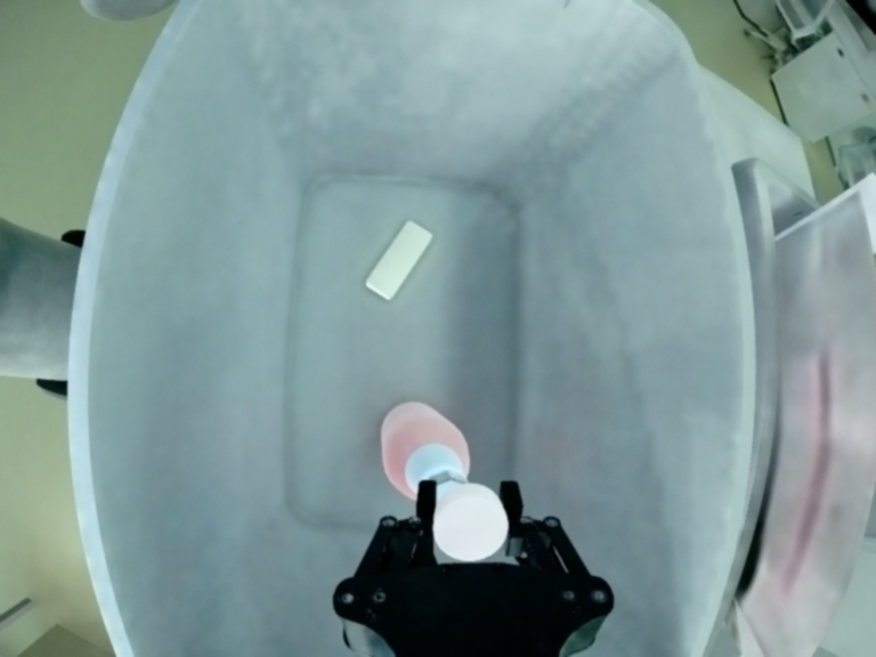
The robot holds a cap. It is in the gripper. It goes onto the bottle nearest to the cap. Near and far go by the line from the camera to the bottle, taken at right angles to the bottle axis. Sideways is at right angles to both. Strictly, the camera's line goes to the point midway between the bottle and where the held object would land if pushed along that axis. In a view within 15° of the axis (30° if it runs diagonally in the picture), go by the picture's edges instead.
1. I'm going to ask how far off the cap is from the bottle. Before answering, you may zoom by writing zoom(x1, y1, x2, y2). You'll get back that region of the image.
zoom(400, 450, 520, 570)
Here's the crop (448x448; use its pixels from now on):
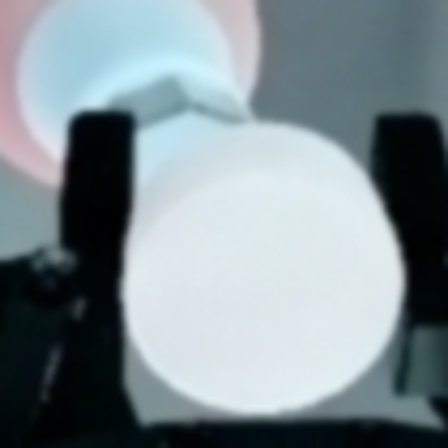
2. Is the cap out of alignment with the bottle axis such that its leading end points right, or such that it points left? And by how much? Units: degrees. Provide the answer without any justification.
Right, 9°
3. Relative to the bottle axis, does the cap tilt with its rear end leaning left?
Yes
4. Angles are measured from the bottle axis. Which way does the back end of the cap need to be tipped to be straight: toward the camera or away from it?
The back end needs to be tipped away from the camera.
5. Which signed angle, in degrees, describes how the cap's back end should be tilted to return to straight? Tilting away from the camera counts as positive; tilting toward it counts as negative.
+6°
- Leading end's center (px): (256, 242)
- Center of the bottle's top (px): (186, 189)
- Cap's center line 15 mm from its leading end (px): (263, 291)
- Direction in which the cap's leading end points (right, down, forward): [0.02, 0.11, 0.99]
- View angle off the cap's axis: 21°
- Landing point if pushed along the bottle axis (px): (217, 182)
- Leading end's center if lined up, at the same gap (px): (222, 251)
